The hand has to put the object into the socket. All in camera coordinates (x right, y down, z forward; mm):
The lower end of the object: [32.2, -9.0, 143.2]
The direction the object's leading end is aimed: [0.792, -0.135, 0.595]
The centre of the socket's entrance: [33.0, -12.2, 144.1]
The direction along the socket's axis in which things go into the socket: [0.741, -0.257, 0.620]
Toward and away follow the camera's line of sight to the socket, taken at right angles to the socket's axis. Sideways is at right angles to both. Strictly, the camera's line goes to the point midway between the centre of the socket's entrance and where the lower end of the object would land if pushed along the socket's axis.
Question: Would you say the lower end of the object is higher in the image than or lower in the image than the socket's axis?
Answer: Lower

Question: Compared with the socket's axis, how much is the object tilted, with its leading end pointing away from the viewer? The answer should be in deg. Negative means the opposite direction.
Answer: -1

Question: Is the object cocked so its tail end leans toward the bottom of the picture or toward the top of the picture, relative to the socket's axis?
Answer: Up
